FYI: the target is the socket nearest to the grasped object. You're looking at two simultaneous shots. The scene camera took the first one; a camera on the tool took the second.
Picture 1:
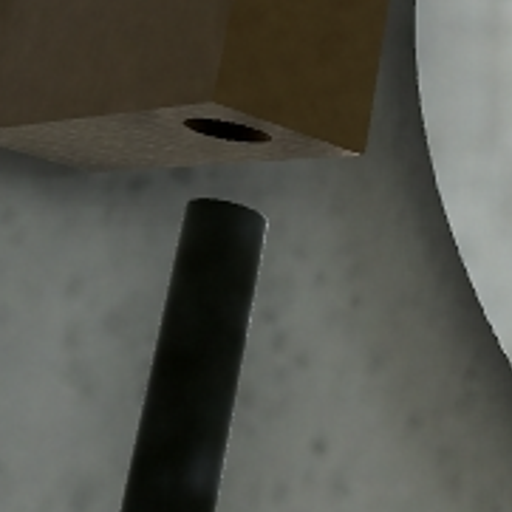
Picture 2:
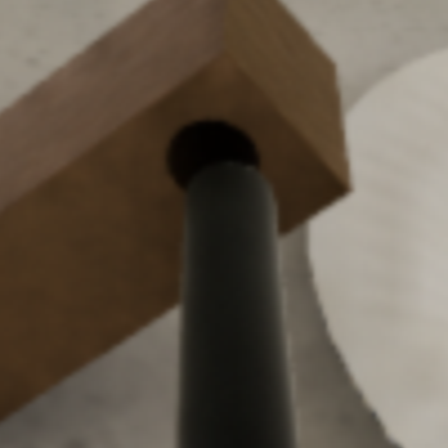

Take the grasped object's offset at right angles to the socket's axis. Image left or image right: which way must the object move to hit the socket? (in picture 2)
Image left

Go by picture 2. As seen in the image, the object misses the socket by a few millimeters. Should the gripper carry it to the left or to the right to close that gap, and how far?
To the left, 2.1 mm

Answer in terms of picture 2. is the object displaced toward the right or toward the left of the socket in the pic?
toward the right

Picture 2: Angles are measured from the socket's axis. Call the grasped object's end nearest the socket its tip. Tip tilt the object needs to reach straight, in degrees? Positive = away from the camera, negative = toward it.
-7°

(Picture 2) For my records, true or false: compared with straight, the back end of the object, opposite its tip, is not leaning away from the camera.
True

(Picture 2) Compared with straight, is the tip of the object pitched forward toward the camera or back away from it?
The tip is pitched back away from the camera.
